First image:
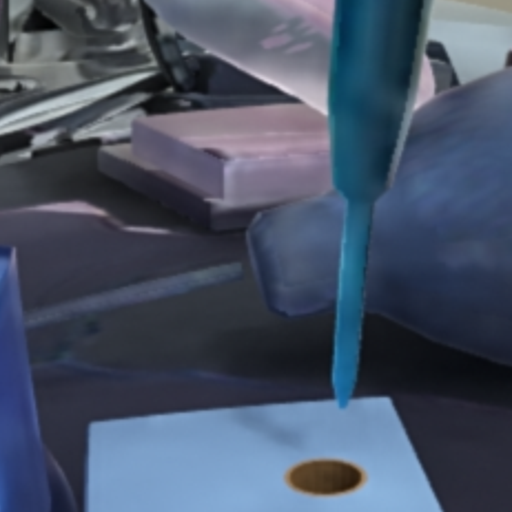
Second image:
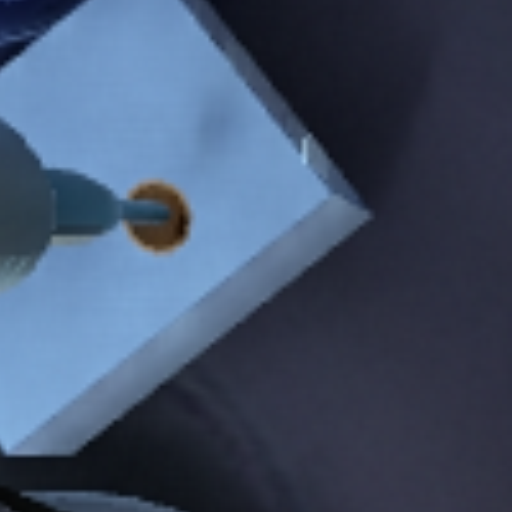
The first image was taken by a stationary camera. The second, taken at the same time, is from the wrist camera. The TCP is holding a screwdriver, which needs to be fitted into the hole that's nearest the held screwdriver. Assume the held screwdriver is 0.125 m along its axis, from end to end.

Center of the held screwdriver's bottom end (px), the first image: (342,406)
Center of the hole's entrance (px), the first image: (325,476)
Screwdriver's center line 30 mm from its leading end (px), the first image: (378,32)
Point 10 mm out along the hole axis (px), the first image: (330,363)
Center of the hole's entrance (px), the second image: (157,216)
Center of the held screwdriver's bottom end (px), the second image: (168,213)
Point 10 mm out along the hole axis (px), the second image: (132,207)
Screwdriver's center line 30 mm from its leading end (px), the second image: (49,206)
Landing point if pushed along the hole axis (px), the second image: (181,218)
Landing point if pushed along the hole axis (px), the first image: (339,465)

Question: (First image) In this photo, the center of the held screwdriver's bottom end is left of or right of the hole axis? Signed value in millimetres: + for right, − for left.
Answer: +1

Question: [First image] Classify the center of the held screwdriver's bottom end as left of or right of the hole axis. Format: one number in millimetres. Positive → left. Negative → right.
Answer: -1

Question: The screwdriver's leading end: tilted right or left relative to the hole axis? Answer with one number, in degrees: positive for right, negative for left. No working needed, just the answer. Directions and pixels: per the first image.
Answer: -1

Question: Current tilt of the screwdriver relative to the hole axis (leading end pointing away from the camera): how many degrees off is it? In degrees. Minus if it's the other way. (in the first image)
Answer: +6

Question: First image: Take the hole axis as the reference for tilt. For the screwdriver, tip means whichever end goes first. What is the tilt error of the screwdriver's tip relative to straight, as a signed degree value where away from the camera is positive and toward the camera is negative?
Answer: +6°

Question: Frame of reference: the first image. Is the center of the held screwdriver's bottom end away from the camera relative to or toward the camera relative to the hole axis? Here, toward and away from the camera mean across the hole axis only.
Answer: Away

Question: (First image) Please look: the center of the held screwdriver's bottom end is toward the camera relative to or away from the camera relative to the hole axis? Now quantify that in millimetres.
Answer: Away, 2 mm
